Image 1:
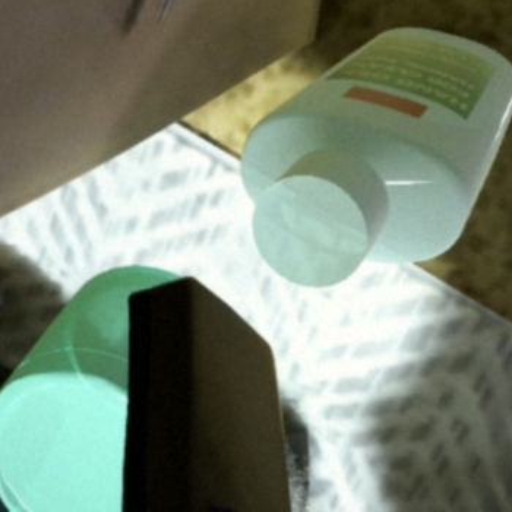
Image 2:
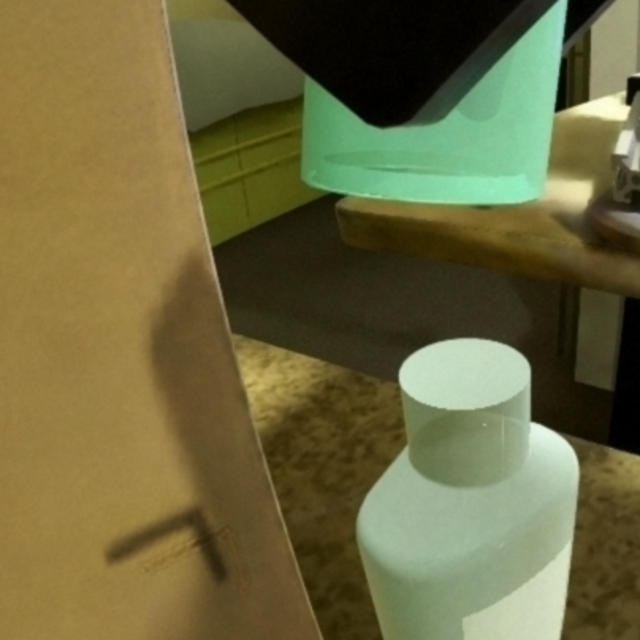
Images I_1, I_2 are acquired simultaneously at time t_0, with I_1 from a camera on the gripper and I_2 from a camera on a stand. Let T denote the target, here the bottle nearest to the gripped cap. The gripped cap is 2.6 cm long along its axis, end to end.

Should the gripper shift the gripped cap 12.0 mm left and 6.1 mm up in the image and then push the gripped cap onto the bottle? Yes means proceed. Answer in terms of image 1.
No. That move goes the wrong way. Tilt the gripped cap's rear end 10 deg left, pivoting on its leading end. Move the gripped cap 12.0 mm right and 6.1 mm up in the image. Then slide it straight on.
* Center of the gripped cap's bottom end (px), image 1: (147, 344)
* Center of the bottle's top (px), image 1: (308, 232)
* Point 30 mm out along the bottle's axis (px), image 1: (233, 322)
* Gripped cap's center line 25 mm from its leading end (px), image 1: (80, 463)
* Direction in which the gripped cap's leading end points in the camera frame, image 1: [0.22, -0.33, 0.92]
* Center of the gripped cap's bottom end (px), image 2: (422, 183)
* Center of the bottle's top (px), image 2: (464, 370)
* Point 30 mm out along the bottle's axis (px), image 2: (456, 143)
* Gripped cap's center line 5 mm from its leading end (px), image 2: (426, 130)
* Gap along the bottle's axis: 29.0 mm
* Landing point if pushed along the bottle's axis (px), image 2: (439, 432)
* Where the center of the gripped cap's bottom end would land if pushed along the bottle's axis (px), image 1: (231, 257)
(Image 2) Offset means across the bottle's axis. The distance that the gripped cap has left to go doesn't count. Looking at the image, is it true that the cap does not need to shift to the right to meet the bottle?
No
